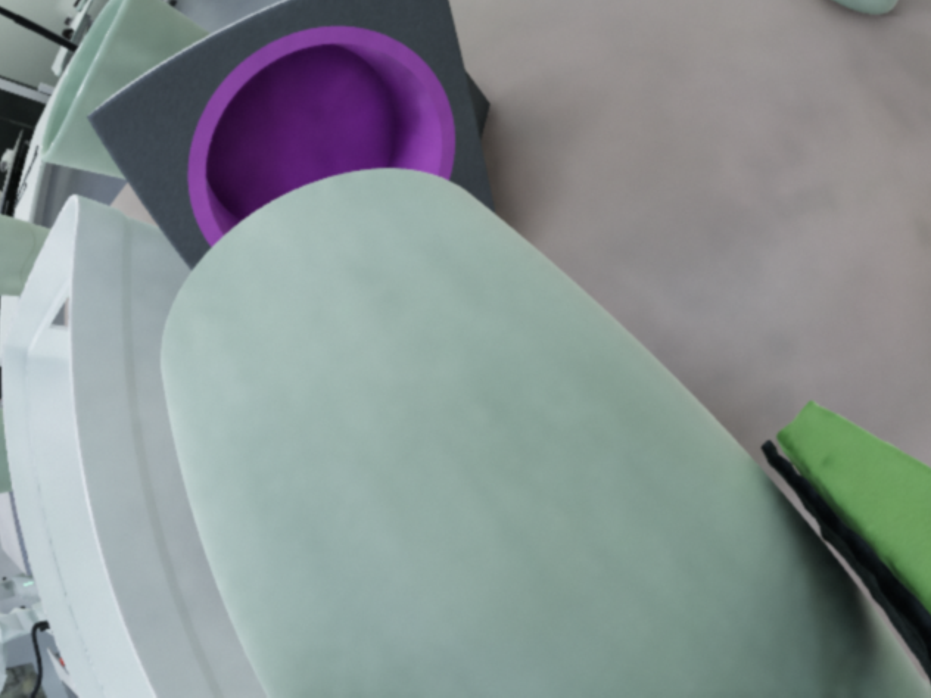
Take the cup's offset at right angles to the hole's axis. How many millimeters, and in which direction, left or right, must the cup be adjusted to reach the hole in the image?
18.9 mm, right
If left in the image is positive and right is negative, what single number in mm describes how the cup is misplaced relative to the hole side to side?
+18.9 mm
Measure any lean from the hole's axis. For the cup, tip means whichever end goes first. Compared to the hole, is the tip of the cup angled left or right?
Left.
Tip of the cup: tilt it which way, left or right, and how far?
3° to the right
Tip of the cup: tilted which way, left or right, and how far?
3° to the left
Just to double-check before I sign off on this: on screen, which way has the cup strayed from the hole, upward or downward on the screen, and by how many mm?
Downward, 7.3 mm
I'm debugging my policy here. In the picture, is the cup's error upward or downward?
Downward
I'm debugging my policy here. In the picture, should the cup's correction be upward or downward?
Upward
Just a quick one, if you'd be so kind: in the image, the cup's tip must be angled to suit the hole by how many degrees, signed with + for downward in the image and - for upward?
+14°
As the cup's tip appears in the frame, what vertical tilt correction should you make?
Tip tilted down
